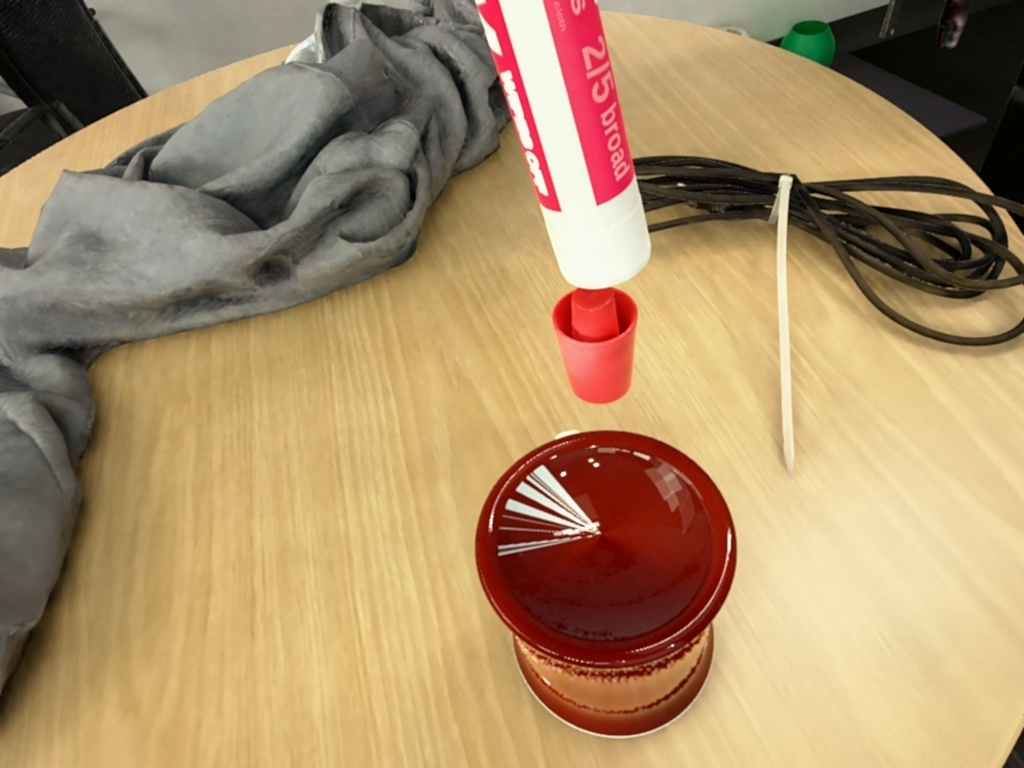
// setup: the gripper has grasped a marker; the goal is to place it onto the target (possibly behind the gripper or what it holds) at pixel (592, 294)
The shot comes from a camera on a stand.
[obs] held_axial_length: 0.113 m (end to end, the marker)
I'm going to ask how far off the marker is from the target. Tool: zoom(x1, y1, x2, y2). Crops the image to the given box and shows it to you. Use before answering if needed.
zoom(480, 100, 770, 390)
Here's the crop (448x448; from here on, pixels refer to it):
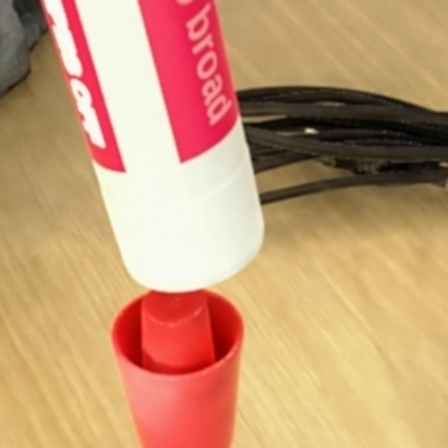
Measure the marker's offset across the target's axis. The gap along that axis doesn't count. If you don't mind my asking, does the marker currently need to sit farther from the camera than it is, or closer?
farther
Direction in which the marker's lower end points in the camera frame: [0.31, 0.68, 0.66]
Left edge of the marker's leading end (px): (126,264)
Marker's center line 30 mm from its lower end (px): (136,29)
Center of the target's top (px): (174,300)
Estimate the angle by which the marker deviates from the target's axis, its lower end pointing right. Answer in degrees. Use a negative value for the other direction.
10
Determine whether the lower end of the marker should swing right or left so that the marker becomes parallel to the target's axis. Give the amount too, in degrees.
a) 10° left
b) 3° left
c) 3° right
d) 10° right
a
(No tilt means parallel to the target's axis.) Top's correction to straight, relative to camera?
5° toward the camera.
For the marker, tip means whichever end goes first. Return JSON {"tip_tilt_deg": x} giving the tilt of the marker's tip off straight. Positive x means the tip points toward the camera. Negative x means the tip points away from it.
{"tip_tilt_deg": 5}
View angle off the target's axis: 47°
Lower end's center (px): (194,248)
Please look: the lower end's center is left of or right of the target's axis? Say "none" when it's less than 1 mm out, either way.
Right
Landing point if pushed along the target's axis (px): (197,305)
